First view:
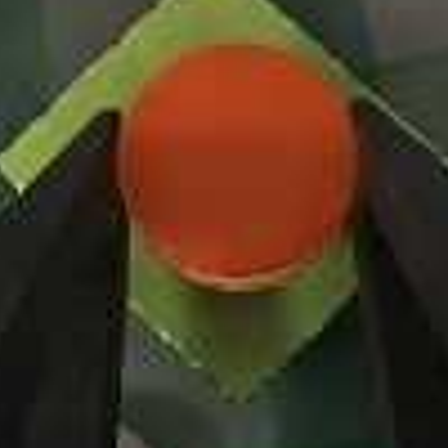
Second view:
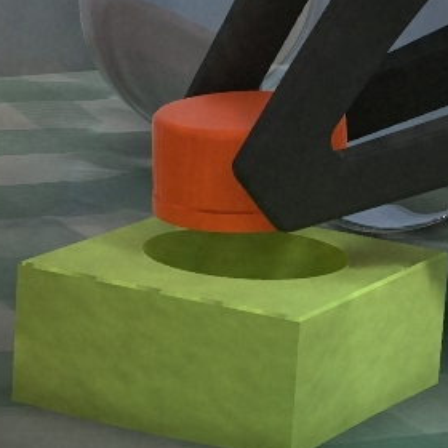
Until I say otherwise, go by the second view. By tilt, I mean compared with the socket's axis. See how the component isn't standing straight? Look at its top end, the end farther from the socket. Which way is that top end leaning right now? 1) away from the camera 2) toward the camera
2
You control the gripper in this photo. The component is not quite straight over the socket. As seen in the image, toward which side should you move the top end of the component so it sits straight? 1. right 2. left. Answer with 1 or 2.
1
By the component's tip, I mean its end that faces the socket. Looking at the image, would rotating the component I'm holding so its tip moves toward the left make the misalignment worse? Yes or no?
No
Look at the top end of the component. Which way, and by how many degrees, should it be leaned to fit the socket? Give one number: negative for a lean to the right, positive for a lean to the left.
-6°
